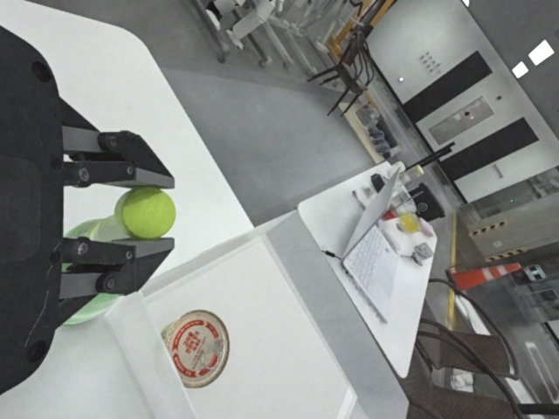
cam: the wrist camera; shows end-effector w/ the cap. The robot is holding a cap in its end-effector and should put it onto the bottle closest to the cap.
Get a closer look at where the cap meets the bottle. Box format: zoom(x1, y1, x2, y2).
zoom(80, 150, 200, 270)
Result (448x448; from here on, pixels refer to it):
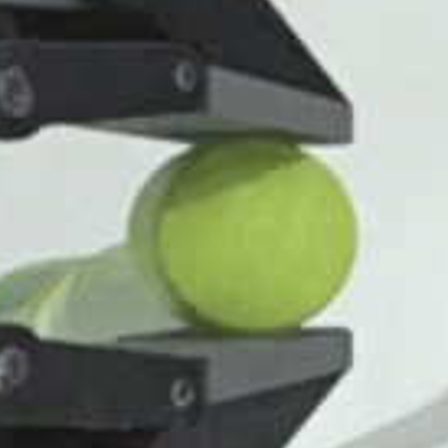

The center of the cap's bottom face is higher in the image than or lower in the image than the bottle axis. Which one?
Higher

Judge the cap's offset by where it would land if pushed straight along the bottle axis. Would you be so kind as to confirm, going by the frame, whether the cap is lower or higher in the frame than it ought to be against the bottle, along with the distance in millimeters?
Higher, 1.8 mm

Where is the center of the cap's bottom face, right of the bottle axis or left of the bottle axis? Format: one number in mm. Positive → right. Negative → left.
3.1

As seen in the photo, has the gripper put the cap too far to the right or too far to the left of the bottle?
It has put it too far to the right.

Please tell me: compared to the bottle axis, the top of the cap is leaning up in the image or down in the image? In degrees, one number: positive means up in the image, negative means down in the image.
-23.4

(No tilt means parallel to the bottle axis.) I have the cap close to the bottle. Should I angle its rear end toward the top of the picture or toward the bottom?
Top

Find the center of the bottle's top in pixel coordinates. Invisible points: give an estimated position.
x=156, y=307

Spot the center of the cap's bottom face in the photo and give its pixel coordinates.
x=234, y=236

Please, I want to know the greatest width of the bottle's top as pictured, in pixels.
171

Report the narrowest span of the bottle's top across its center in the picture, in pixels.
138

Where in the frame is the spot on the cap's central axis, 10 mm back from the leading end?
x=260, y=236

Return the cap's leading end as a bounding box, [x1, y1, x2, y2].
[125, 140, 329, 333]

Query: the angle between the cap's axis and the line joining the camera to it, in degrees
19.9

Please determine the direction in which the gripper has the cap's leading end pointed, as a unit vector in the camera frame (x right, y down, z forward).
[-0.74, 0.01, 0.68]

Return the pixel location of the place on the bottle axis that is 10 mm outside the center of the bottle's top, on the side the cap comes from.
x=175, y=283

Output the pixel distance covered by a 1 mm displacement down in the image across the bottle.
5.4

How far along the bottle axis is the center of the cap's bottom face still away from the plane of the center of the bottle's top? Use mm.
26.8 mm

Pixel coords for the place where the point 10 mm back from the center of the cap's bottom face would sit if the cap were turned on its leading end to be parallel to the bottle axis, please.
x=258, y=207

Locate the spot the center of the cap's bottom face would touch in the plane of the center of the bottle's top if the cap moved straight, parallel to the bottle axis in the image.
x=179, y=304
